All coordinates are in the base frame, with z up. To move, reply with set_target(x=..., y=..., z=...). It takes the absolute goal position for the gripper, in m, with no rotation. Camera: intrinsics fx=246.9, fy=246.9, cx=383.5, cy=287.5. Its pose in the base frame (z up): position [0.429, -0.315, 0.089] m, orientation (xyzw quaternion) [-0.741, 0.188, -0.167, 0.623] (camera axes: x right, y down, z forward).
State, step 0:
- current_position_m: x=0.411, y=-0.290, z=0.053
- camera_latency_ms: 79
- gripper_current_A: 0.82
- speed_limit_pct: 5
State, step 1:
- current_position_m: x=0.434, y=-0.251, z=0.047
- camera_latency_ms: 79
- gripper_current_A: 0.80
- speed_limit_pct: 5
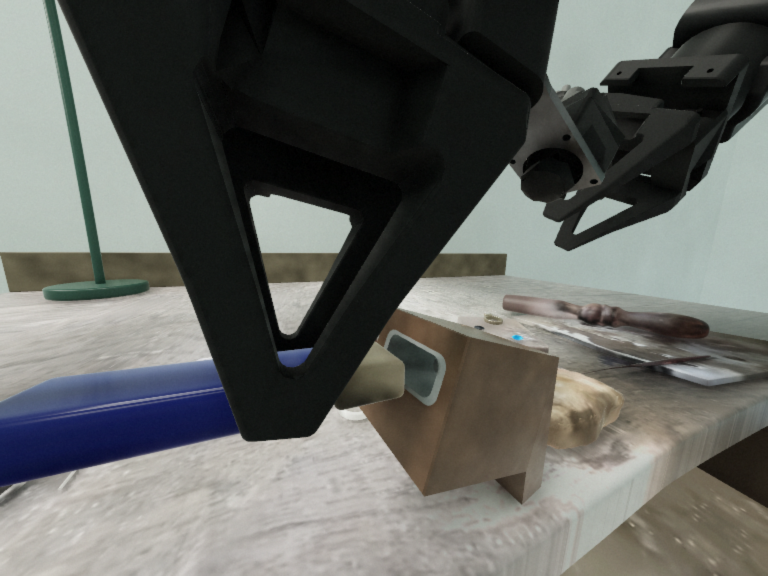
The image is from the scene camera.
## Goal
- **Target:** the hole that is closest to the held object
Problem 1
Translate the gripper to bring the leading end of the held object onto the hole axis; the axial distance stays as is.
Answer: set_target(x=0.435, y=-0.253, z=0.049)

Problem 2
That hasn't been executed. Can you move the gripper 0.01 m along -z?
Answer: set_target(x=0.434, y=-0.251, z=0.037)
